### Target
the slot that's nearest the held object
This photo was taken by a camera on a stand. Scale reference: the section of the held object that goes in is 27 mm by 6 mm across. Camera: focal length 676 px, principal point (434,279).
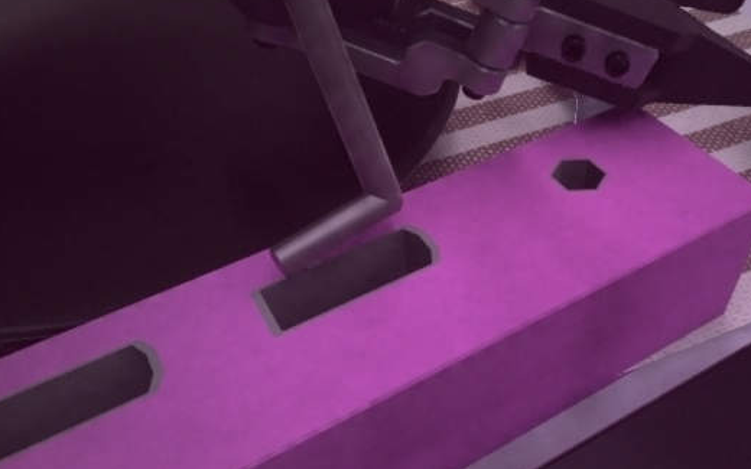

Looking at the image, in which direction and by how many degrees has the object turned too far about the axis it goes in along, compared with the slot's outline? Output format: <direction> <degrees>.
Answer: counterclockwise 6

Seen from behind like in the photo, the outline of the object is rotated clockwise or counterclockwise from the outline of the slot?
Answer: counterclockwise

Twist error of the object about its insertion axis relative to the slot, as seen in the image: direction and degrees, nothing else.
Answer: counterclockwise 6°

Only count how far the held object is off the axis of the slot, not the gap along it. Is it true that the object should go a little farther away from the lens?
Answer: No

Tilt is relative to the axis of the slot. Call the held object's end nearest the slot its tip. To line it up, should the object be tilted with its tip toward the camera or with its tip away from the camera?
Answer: Tilt it 16° with its tip away from the camera.

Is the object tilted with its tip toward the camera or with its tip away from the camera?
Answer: It's tilted 16° with its tip toward the camera.

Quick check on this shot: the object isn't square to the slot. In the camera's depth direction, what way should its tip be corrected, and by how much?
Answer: Away from the camera, 16°

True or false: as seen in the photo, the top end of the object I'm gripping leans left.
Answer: True

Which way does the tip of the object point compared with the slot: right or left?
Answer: Right
